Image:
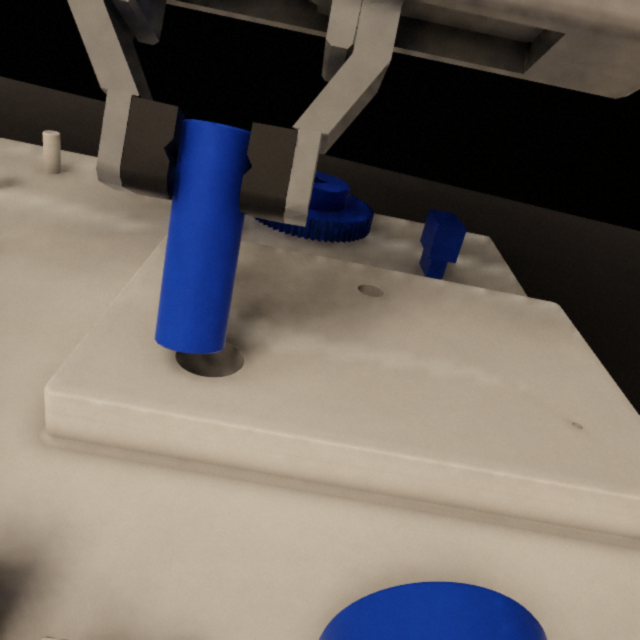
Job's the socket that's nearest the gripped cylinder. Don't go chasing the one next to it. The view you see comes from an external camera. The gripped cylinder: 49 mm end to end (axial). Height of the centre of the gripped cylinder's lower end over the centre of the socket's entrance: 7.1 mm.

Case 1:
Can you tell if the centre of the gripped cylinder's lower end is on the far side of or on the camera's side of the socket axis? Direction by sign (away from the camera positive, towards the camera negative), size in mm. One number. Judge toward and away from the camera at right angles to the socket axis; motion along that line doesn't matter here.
-6.2
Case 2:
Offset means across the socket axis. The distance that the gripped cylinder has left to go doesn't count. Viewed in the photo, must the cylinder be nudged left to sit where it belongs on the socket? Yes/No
No
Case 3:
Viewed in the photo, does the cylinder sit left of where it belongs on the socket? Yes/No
Yes
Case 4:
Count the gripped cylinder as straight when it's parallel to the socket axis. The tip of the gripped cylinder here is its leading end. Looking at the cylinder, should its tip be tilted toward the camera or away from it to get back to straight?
away
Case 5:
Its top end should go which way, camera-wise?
Toward the camera.
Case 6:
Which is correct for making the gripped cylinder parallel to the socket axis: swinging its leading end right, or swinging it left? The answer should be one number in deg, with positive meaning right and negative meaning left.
1.8
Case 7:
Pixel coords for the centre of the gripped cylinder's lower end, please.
(189, 344)
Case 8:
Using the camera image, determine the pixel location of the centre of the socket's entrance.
(210, 356)
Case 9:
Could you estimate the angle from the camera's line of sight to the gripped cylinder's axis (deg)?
74.0 degrees
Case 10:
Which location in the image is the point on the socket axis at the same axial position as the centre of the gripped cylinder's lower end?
(213, 332)
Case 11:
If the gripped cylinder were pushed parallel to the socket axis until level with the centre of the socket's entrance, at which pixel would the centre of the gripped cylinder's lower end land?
(187, 369)
